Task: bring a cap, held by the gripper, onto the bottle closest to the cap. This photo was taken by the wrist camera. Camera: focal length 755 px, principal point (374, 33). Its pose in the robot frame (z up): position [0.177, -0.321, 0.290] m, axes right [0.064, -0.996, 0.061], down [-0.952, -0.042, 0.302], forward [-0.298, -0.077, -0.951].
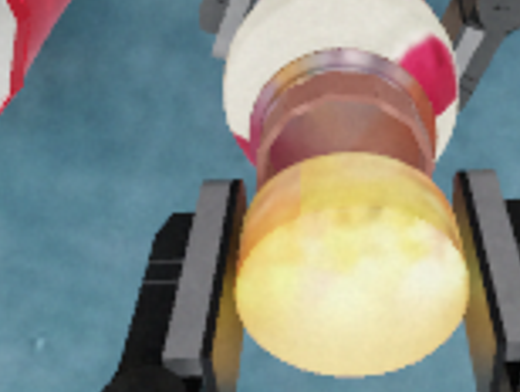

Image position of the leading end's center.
(348, 234)
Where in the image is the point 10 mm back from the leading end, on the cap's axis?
(350, 273)
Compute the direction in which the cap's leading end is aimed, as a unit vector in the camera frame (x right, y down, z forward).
[-0.05, -0.43, 0.90]
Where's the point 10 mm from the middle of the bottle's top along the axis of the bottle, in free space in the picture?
(346, 204)
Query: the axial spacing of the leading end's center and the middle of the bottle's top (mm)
4.4 mm
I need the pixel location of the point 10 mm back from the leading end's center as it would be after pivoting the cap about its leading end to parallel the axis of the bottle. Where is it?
(350, 267)
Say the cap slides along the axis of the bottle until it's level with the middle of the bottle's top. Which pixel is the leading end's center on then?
(348, 221)
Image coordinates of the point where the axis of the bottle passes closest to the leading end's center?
(345, 188)
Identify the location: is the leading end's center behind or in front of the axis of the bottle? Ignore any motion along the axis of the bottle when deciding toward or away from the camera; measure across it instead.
Behind
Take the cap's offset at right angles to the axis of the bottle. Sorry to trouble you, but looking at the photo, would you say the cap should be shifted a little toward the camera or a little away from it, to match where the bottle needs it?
toward
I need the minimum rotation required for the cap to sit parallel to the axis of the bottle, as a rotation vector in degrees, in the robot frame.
[0, 8, 0]
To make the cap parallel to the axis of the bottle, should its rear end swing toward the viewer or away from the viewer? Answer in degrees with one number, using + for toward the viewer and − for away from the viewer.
8
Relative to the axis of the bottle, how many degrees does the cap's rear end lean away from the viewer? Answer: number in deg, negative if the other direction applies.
8
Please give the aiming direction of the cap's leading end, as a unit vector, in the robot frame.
[0.14, 0.00, -0.99]
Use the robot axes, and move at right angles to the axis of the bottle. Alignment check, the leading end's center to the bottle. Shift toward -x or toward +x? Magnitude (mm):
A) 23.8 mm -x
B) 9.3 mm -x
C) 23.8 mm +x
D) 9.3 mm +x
D
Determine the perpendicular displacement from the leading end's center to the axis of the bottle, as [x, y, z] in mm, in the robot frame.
[9.3, 1.0, 0.0]
